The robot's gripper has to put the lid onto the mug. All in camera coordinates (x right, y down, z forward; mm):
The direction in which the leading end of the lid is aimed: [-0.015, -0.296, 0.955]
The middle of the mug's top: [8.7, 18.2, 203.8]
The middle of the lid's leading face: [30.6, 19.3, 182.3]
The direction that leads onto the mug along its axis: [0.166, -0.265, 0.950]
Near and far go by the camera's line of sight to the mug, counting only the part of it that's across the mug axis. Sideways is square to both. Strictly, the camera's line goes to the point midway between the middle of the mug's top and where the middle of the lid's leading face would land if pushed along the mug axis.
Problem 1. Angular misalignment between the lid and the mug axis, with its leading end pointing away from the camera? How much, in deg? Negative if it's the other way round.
0

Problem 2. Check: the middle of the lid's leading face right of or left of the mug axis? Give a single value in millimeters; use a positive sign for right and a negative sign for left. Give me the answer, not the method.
24

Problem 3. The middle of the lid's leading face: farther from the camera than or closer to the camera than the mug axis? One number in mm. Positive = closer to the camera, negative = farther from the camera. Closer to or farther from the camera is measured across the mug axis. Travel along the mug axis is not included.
8

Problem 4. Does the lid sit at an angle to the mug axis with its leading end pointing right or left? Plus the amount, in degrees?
11° left
